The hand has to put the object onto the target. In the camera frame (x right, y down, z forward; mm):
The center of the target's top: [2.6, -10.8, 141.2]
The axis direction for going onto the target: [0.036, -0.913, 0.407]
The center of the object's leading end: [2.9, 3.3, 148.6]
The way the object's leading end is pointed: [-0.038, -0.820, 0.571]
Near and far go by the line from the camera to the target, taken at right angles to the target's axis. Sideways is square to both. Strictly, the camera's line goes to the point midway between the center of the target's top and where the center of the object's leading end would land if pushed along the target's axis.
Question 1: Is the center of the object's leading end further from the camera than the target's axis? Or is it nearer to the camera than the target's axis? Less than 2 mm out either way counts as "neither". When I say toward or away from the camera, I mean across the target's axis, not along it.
further

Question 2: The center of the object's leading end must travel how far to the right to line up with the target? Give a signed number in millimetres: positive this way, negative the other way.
-1

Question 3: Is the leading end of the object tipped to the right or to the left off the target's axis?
left

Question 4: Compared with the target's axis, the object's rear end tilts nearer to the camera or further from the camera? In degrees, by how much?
nearer, 10.8 deg
